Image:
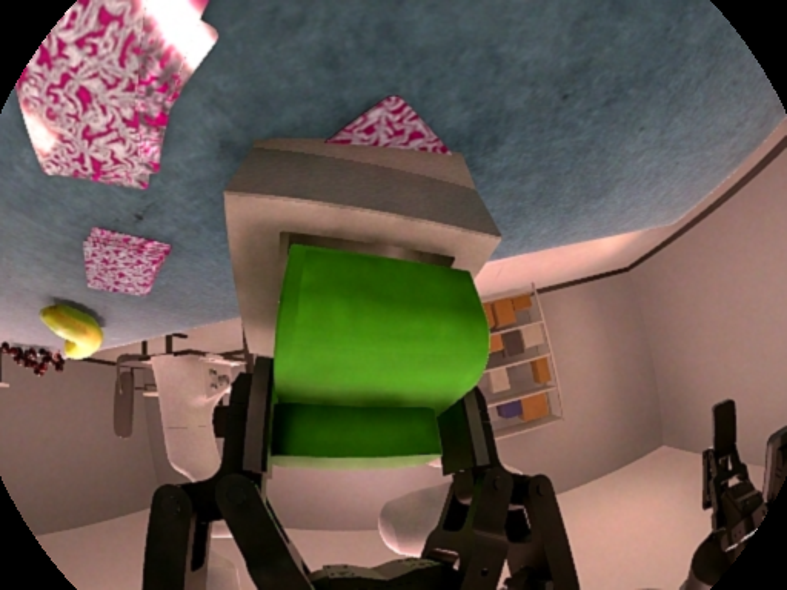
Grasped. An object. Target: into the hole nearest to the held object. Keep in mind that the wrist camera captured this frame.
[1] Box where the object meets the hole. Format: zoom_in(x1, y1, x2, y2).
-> zoom_in(180, 100, 530, 450)
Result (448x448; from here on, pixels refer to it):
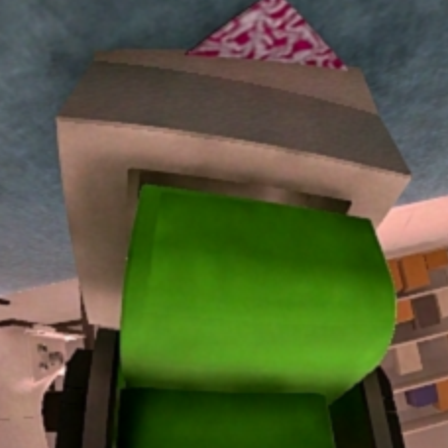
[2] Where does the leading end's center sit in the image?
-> (237, 276)
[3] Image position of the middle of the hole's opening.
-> (223, 258)
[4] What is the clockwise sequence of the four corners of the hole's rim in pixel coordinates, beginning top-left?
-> (127, 167), (353, 201), (284, 313), (128, 300)
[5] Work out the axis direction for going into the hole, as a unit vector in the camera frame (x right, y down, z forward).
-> [-0.09, -0.78, 0.62]
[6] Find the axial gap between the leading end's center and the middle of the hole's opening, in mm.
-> 10 mm
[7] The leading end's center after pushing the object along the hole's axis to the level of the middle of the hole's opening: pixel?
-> (236, 250)
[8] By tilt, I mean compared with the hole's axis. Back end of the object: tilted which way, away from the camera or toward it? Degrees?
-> Toward the camera, 2°
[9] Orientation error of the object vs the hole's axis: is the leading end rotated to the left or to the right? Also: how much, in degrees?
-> 0°
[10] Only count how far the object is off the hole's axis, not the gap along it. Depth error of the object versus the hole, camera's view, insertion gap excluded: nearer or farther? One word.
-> nearer
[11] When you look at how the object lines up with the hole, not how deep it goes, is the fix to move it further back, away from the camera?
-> Yes
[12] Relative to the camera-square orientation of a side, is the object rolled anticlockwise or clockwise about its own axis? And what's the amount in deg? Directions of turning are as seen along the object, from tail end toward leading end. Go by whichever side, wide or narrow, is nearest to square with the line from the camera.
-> clockwise, 15°
